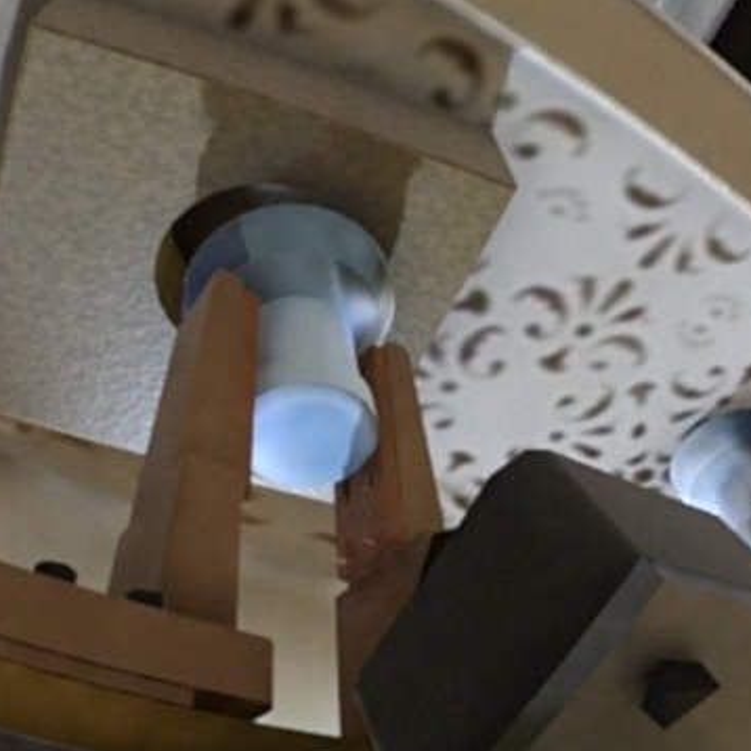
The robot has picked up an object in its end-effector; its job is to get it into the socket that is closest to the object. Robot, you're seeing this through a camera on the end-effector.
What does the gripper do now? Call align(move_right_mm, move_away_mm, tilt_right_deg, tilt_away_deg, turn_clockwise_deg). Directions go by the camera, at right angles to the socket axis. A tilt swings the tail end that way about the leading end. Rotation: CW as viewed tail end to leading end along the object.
align(-4.1, 2.5, -5, 1, 0)

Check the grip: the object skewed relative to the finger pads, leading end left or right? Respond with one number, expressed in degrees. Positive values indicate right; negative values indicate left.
0

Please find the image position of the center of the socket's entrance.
[263, 282]

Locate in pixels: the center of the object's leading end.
[287, 295]

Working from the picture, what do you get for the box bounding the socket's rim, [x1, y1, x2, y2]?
[154, 183, 374, 368]

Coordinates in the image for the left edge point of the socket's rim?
[153, 277]

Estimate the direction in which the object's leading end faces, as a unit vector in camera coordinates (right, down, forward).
[-0.11, -0.57, 0.82]

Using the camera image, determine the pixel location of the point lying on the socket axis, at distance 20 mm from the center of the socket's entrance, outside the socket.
[258, 356]

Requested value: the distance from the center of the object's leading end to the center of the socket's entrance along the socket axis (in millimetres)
7 mm

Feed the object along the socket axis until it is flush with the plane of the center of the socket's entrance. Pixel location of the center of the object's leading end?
[288, 271]

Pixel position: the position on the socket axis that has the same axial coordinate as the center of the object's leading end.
[261, 307]
